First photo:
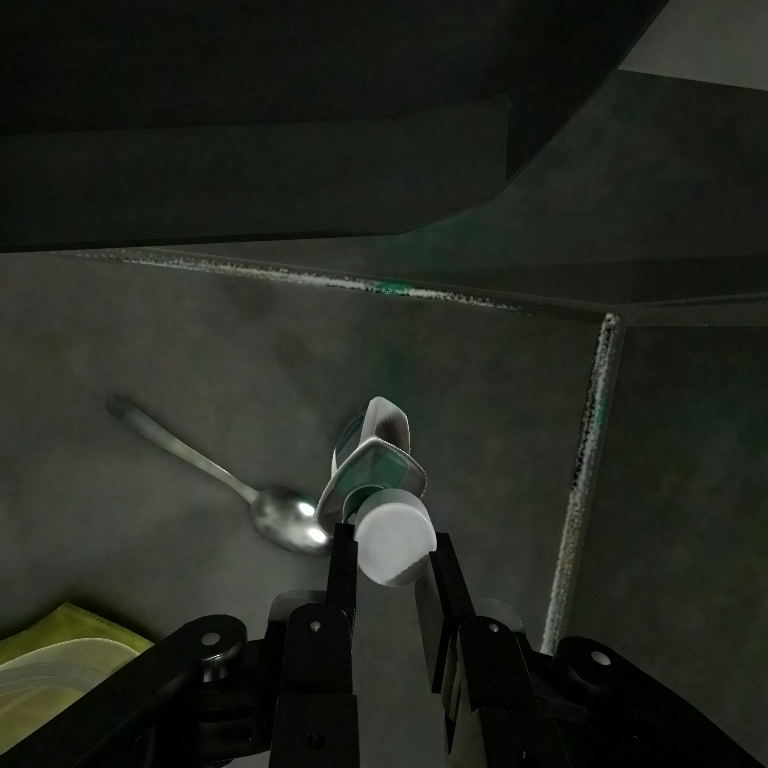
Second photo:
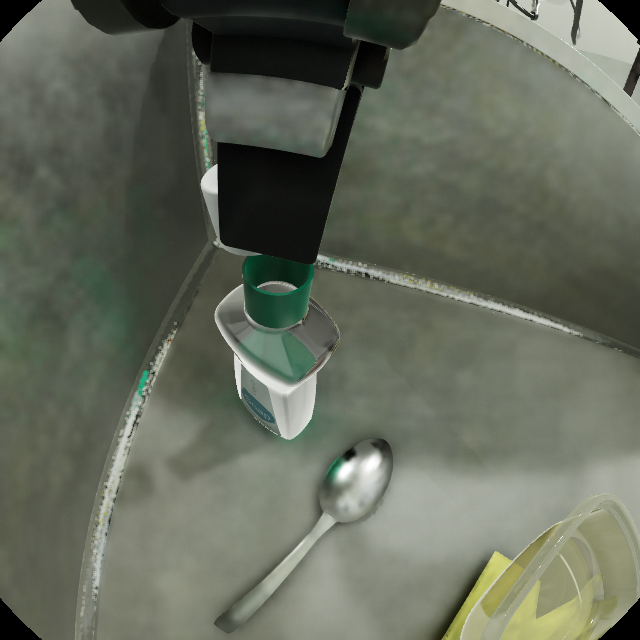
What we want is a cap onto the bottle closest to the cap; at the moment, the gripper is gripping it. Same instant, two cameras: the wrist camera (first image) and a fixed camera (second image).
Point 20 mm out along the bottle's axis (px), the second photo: x=281, y=207
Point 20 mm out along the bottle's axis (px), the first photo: x=371, y=565
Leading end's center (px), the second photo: x=258, y=227
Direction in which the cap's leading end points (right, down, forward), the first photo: [-0.01, 0.01, 1.00]
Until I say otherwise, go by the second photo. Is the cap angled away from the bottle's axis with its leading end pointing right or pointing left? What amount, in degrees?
Right, 10°
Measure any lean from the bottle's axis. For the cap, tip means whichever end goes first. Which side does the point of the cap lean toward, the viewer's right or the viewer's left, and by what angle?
The viewer's right, 10°
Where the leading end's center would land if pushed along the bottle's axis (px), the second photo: x=259, y=250
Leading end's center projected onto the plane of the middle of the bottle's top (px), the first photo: x=391, y=514
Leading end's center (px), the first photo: x=392, y=525
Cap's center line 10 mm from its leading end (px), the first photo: x=393, y=536
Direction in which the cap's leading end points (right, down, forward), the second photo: [0.03, 0.56, 0.83]
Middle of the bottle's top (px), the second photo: x=278, y=267
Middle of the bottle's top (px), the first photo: x=371, y=532
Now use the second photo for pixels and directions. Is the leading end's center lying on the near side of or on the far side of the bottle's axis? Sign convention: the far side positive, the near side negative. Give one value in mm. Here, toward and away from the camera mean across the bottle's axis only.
7.4
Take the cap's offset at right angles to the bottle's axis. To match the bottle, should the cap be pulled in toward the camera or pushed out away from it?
Pulled in
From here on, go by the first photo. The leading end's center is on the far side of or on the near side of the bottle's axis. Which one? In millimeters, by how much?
Near side, 6.1 mm
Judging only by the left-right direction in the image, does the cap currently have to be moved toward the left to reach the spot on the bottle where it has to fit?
Yes
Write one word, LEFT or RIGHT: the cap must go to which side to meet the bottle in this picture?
LEFT
